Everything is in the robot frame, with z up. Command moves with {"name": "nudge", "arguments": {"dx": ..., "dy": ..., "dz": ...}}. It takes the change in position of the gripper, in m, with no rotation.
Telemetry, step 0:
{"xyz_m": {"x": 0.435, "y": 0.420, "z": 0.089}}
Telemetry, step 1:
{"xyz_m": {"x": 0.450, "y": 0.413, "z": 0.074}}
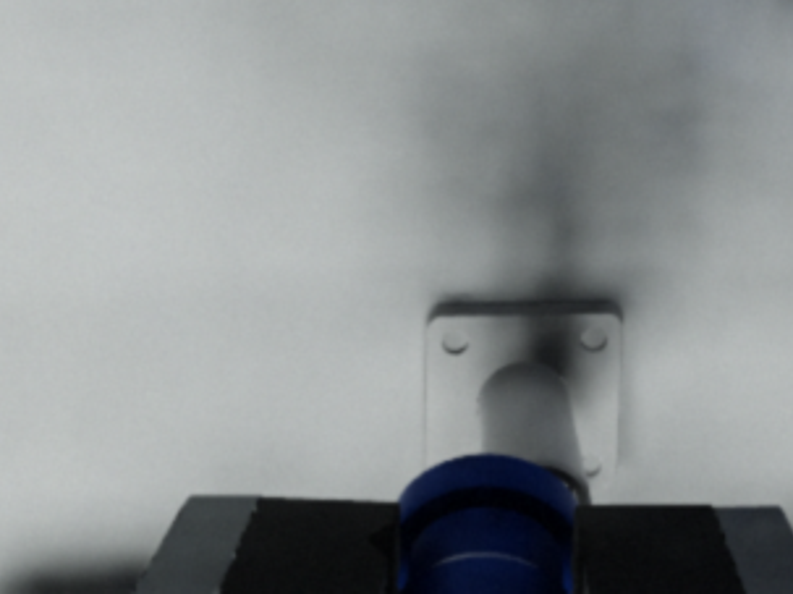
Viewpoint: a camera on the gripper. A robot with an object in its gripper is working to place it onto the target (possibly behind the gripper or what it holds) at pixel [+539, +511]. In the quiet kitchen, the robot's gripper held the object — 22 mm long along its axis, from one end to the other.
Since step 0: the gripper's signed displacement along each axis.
{"x": 0.015, "y": -0.007, "z": -0.015}
